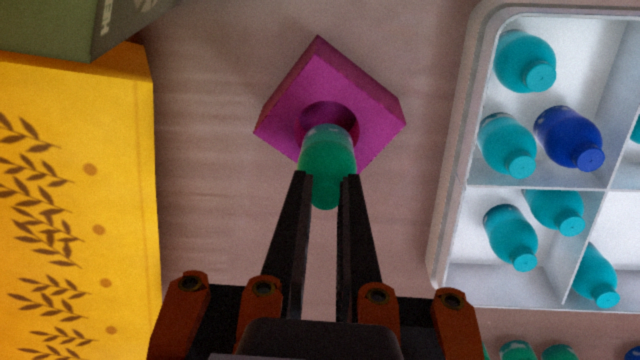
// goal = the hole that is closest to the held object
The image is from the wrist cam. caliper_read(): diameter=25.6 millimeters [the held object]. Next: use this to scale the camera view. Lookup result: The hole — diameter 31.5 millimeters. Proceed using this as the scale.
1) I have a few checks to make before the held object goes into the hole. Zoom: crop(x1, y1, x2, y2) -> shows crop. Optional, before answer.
crop(250, 80, 400, 230)
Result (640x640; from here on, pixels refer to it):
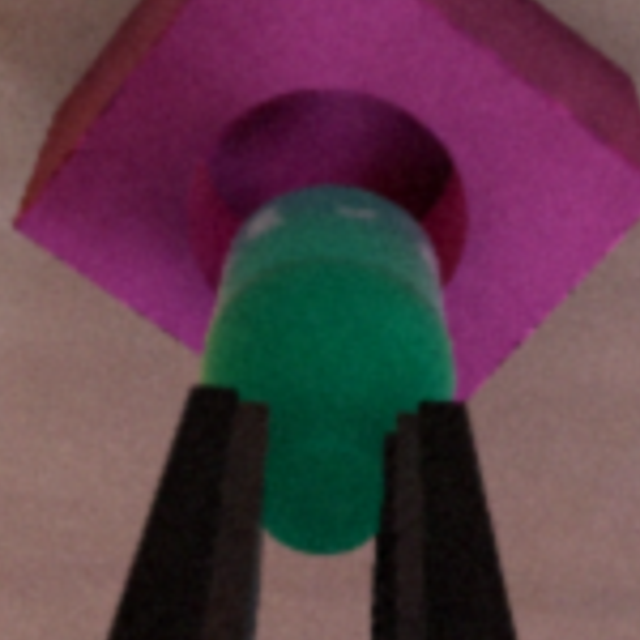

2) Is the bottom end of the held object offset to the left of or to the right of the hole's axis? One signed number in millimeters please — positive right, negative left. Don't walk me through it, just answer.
+0.8

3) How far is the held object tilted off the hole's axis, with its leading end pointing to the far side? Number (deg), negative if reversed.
-4.4

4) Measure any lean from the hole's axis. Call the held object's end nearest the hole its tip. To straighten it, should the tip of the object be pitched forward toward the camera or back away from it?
The tip should be pitched back away from the camera.
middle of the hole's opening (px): (326, 221)
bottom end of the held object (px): (331, 278)
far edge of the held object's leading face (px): (327, 368)
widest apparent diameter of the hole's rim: 282 px
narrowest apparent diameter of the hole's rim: 257 px
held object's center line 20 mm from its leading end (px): (327, 378)
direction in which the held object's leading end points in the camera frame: [0.04, -0.57, 0.82]
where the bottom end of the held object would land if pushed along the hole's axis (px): (332, 247)
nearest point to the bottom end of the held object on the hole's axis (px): (325, 251)
